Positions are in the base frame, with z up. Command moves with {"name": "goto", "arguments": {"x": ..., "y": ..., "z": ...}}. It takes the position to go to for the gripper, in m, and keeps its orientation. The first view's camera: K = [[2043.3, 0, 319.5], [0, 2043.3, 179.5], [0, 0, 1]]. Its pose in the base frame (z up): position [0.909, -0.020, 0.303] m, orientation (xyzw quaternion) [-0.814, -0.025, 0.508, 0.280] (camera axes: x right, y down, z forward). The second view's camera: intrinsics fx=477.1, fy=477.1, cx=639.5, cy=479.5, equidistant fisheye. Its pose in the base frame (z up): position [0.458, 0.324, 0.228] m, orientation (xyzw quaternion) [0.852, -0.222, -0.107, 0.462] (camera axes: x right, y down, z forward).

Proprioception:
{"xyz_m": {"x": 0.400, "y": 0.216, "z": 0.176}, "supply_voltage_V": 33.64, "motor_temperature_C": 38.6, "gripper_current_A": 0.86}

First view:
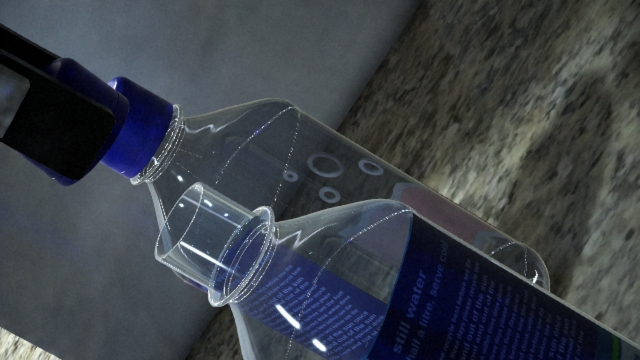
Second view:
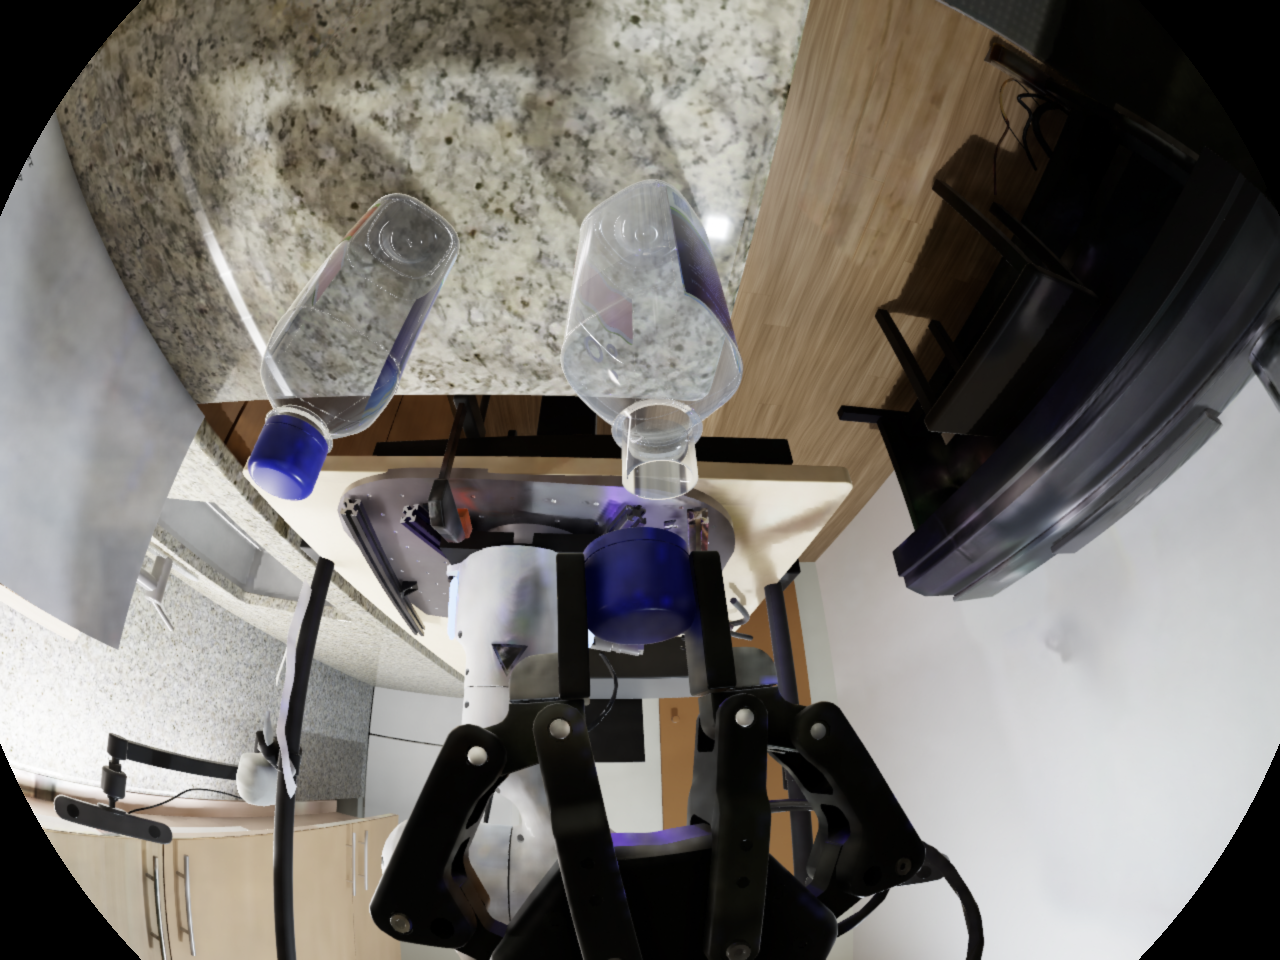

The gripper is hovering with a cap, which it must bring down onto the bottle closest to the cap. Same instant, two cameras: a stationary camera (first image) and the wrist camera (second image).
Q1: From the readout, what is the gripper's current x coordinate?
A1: 0.400 m

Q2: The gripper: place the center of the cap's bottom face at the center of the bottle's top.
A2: {"name": "goto", "arguments": {"x": 0.404, "y": 0.206, "z": 0.146}}

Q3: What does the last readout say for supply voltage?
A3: 33.64 V

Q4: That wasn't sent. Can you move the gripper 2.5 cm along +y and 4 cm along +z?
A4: {"name": "goto", "arguments": {"x": 0.400, "y": 0.241, "z": 0.216}}
